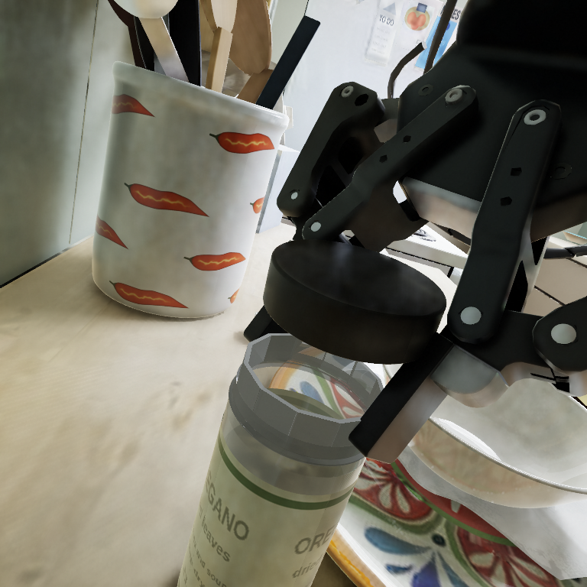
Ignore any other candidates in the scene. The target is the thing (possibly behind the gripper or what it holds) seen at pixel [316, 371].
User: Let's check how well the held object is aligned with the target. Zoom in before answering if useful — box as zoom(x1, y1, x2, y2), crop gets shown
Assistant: zoom(180, 240, 450, 510)
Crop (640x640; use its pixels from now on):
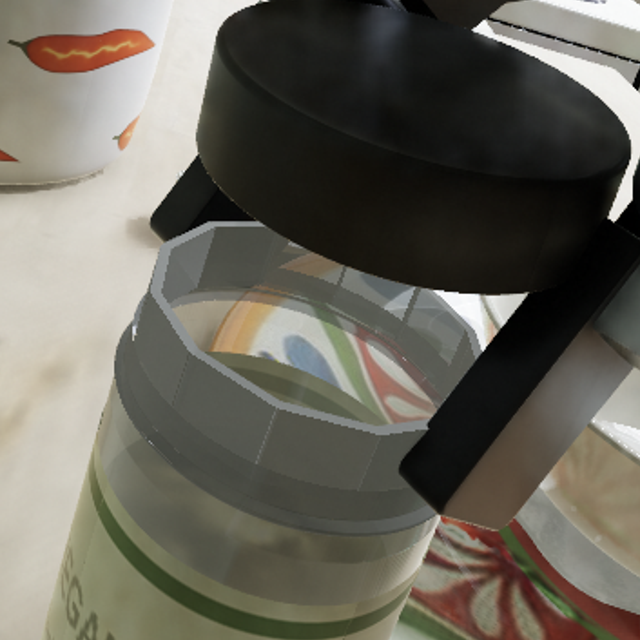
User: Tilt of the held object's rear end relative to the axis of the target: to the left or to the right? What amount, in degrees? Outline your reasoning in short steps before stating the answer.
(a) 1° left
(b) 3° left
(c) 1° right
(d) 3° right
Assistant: Leading end at [394, 175]
10 mm back along its center line: [417, 103]
If it were straight, that would be at [421, 102]
The difference has a component of 4.4 px to the left
At about 8.4 px/mm, that's 4.4 / 8.4 = 0.5 mm
Its rear end leans asin(0.5 / 10) = 3° that way, so its leading end points to the right
Answer: b
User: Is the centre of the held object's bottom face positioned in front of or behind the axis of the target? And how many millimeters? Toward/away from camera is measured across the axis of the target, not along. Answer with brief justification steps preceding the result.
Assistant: Leading end at [394, 175], target at [322, 311]
Gap along the axis ≈ 18.4 mm
Pushed straight on, it lands at [347, 298]
Its miss has a component of 21.1 px away from the viewer
Scale that way ≈ 3.8 px/mm
Offset = 21.1 / 3.8 = 5.6 mm
Answer: behind, 5.6 mm
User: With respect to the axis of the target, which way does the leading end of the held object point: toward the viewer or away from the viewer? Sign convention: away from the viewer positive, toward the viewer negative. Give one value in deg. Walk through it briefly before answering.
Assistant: If it were straight, the held object would be seen about 69° from end-on
It's seen about 65° from end-on
Its rear end leans 69 - 65 = 4° toward the viewer, so its leading end points away from the viewer
Answer: +4
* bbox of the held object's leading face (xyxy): [196, 85, 594, 298]
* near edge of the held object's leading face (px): [359, 275]
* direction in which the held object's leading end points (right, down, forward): [-0.22, 0.88, 0.42]
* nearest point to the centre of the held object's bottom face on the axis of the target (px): [370, 183]
